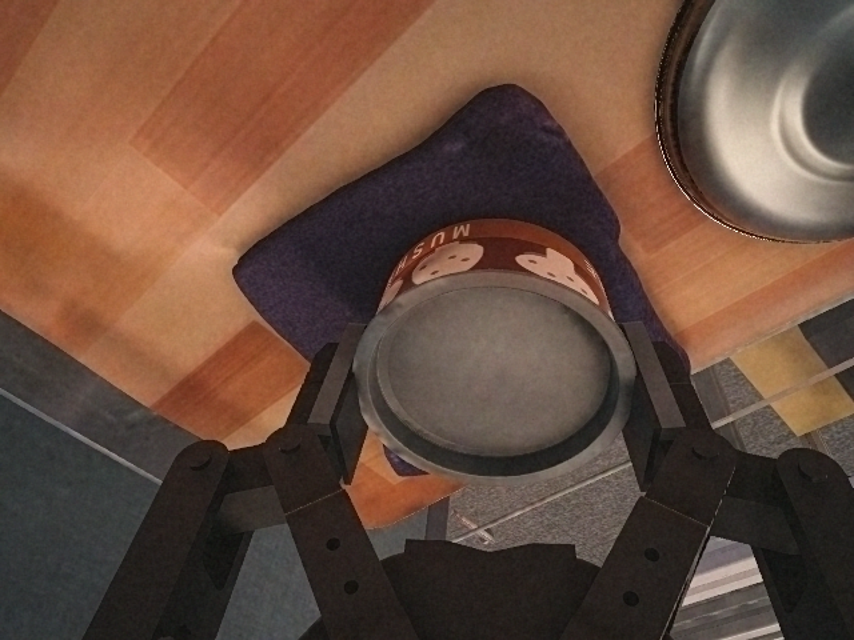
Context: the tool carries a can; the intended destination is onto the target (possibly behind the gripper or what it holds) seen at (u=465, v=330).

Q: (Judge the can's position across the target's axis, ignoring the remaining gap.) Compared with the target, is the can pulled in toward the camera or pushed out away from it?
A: Pulled in

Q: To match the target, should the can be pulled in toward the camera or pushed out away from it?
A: Pushed out

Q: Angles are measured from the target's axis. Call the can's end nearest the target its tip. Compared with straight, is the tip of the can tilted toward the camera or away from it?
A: The tip is tilted 4° away from the camera.

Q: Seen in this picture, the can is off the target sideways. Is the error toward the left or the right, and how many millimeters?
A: Toward the right, 8 mm
